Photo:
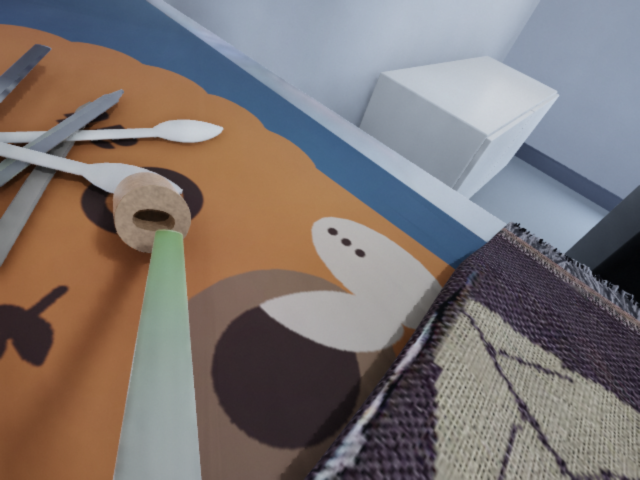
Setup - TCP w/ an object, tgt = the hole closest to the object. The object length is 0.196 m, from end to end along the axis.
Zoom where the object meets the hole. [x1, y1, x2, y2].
[90, 180, 210, 300]
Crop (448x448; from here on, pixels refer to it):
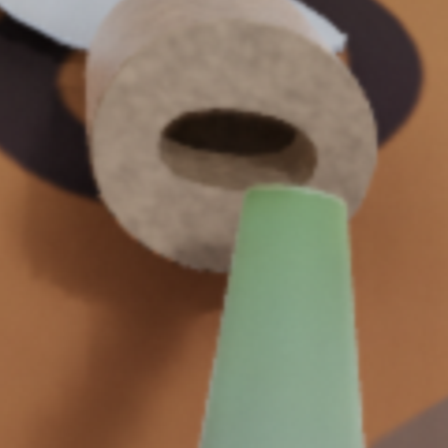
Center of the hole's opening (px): (240, 150)
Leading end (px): (296, 198)
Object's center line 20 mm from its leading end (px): (295, 271)
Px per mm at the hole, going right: 10.9
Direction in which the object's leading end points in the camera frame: [-0.37, -0.29, 0.88]
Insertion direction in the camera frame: [-0.48, -0.31, 0.82]
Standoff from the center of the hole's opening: 18 mm
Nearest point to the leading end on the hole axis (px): (261, 202)
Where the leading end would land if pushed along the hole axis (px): (271, 148)
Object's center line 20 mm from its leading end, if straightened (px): (332, 274)
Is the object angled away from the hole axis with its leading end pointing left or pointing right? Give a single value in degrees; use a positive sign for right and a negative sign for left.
+7
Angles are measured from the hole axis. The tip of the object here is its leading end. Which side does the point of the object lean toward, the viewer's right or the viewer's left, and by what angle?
The viewer's right, 7°
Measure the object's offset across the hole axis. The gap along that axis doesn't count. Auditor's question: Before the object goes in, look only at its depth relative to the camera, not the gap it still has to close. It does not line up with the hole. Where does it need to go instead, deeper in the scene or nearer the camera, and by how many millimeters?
Nearer the camera, 1 mm
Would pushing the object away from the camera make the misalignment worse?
Yes
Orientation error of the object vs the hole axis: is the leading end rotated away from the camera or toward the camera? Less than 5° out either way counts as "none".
none
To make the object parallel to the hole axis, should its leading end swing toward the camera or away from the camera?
Toward
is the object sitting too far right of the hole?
yes
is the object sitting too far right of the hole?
yes
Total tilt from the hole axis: 8°
